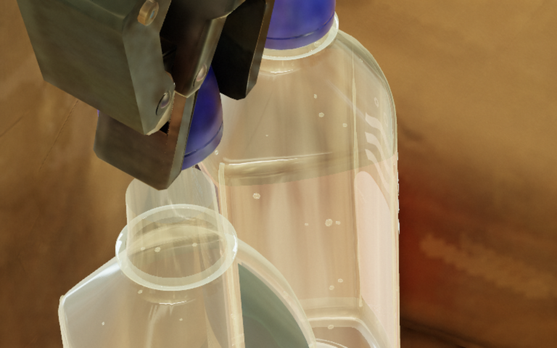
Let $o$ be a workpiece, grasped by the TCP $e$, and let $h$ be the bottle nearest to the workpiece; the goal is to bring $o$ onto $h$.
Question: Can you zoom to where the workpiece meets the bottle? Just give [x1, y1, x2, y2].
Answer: [90, 100, 270, 280]
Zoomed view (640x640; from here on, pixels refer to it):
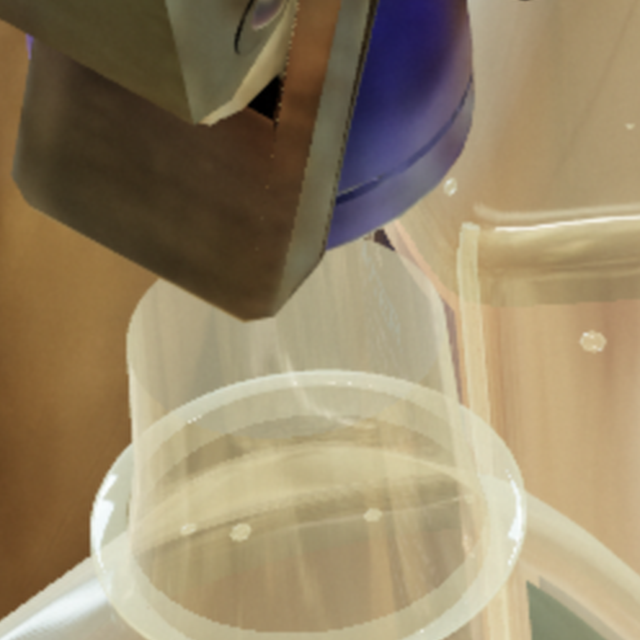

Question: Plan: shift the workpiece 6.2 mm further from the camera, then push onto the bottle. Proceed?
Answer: Not yet. That move goes the wrong way. Swing the workpiece's top 3 deg to the right, pivoting on its bottom. Move the workpiece 6.2 mm nearer to the camera. Then push it straight on.

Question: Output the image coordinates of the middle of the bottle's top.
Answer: (286, 331)

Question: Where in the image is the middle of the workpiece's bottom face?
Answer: (268, 136)

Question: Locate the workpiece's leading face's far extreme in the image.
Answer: (254, 9)

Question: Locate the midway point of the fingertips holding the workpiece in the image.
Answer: (307, 92)

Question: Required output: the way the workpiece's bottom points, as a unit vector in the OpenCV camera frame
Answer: [0.11, 0.76, 0.64]

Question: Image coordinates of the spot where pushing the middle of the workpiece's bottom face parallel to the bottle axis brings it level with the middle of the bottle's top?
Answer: (283, 275)

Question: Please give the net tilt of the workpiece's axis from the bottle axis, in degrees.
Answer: 4 deg
